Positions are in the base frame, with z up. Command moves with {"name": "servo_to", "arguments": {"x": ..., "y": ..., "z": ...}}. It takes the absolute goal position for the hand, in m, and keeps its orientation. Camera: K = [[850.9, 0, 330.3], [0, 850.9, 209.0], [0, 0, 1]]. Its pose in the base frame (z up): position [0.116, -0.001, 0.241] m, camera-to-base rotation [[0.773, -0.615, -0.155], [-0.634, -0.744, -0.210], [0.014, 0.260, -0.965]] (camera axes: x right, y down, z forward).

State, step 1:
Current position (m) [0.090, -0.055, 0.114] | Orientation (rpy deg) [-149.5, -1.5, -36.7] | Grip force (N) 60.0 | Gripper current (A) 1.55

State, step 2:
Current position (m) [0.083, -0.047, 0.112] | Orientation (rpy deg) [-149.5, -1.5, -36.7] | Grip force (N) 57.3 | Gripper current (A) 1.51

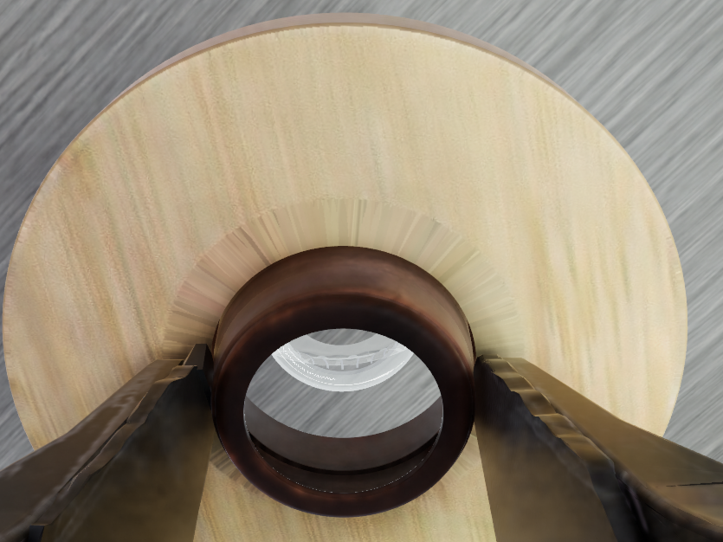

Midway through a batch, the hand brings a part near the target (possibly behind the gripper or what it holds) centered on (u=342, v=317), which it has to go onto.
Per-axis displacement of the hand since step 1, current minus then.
[-0.007, 0.008, -0.002]

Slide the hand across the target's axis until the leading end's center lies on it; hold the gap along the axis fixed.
{"name": "servo_to", "arguments": {"x": 0.083, "y": -0.047, "z": 0.112}}

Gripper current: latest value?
1.51 A
